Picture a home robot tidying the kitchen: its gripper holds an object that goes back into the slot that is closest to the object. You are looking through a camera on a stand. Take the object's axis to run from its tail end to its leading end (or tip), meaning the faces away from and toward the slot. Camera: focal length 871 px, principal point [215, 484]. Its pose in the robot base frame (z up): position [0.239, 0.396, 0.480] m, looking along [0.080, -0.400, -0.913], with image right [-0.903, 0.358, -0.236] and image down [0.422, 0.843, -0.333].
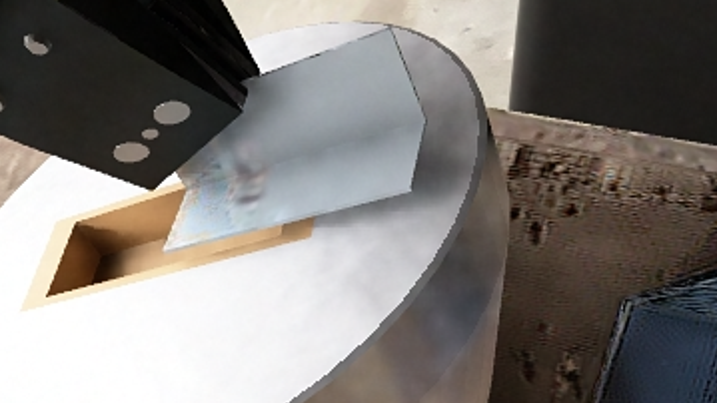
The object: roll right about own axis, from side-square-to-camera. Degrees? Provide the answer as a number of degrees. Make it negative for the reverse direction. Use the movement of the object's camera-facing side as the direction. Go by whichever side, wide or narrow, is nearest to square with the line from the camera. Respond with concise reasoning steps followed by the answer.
Across its leading end, its midline runs from [177, 221] to [420, 154]
Square to the camera, that would run from [173, 263] to [411, 113]
So it's rolled about 30° left
Answer: -30
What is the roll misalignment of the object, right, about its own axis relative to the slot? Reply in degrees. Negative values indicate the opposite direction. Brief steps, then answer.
Across its leading end, its midline runs from [177, 221] to [420, 154]
Matched to the slot, that would run from [175, 228] to [421, 147]
So it's rolled about 4° left
Answer: -4
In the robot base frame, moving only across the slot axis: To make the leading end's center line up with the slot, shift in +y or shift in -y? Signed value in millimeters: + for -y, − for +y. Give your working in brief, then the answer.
Move right ≈ -22.3 mm, along [-0.99, -0.05, 0.12]
Move away from the camera ≈ 18.2 mm, along [0.01, -0.94, -0.34]
y: -22.3 × -0.05 + 18.2 × -0.94 = -16.0 mm
Answer: 16.0
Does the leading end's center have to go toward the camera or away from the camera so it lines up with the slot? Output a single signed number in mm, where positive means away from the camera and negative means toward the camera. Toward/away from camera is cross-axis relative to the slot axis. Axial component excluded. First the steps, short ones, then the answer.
Leading end at [288, 191], slot at [166, 228]
Gap along the axis ≈ 3.7 mm
Pushed straight in, it lands at [296, 207]
Its miss has a component of 53.5 px toward the camera
Scale that way ≈ 2.94 px/mm
Offset = 53.5 / 2.94 = 18.2 mm
Answer: 18.2
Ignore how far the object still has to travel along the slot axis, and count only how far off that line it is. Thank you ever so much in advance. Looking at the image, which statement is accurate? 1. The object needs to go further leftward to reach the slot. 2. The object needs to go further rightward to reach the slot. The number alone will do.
1
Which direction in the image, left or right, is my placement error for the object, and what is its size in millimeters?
Right, 22.3 mm
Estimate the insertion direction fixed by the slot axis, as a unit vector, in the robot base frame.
[-0.13, 0.33, -0.93]
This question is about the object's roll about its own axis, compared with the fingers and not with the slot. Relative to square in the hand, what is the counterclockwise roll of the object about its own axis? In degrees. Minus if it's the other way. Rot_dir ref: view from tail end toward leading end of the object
0
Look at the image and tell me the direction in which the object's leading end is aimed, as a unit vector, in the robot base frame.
[-0.16, 0.36, -0.92]
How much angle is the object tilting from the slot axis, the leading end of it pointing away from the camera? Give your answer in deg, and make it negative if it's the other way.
-2
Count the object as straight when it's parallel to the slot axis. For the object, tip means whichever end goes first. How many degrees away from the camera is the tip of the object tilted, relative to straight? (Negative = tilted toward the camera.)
-2°
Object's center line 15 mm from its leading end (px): [248, 119]
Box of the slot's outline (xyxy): [45, 152, 298, 297]
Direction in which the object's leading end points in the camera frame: [0.49, 0.54, 0.68]
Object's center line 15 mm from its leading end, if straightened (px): [251, 118]
